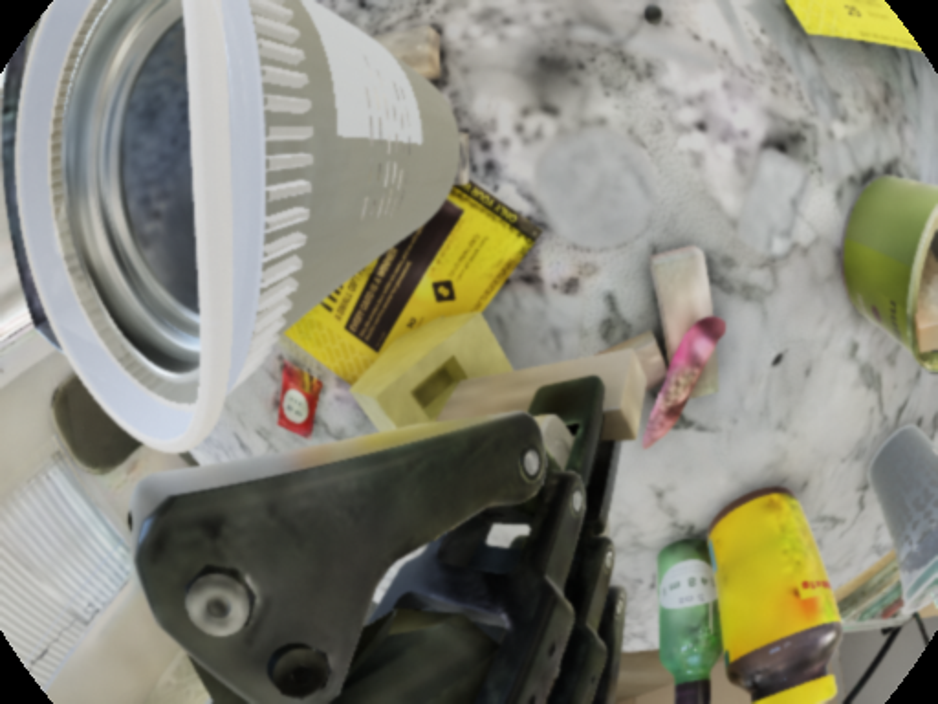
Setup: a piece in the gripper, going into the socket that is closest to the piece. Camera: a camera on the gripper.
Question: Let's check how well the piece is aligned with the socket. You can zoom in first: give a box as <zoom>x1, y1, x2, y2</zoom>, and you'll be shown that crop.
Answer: <zoom>280, 190, 650, 560</zoom>
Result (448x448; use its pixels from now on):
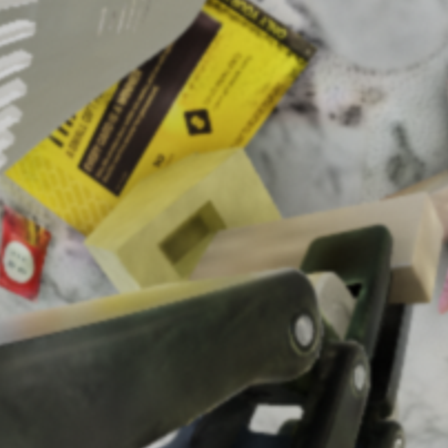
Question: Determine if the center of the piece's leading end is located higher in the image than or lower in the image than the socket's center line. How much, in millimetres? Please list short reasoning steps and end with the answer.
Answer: Leading end at (213, 270), socket at (195, 239)
Gap along the axis ≈ 5.1 mm
Pushed straight in, it lands at (206, 268)
Its miss has a component of 27.2 px toward the bottom of the picture
Scale that way ≈ 2.89 px/mm
Offset = 27.2 / 2.89 = 9.4 mm
Answer: lower, 9.4 mm
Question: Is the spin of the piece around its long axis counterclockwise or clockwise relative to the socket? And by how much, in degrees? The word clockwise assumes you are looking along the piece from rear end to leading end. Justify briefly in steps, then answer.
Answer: Across its leading end, its midline runs from (197, 298) to (228, 244)
Matched to the socket, that would run from (194, 294) to (231, 248)
So it's rolled about 8° counterclockwise
Answer: counterclockwise, 8°
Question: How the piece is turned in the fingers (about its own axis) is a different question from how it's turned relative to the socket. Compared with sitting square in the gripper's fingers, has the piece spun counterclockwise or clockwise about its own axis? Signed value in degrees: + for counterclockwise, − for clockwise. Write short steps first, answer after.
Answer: Across its leading end, its midline runs from (197, 298) to (228, 244)
Square in the fingers, that would run from (194, 295) to (231, 247)
So it's rolled about 7° counterclockwise
Answer: 7
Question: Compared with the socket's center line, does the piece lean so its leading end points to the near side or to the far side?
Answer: near side
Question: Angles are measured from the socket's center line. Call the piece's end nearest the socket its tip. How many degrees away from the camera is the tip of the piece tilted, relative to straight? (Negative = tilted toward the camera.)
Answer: -10°
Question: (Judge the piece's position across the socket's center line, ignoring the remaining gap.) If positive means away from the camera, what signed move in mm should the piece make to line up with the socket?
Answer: -6.2 mm
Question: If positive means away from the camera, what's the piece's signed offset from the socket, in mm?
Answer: +6.2 mm
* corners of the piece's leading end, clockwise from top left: (217, 230), (240, 258), (210, 312), (183, 284)
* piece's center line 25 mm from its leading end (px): (270, 264)
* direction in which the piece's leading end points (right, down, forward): [-0.71, 0.18, 0.68]
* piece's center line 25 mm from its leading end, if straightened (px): (258, 280)
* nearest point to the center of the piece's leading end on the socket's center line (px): (203, 240)
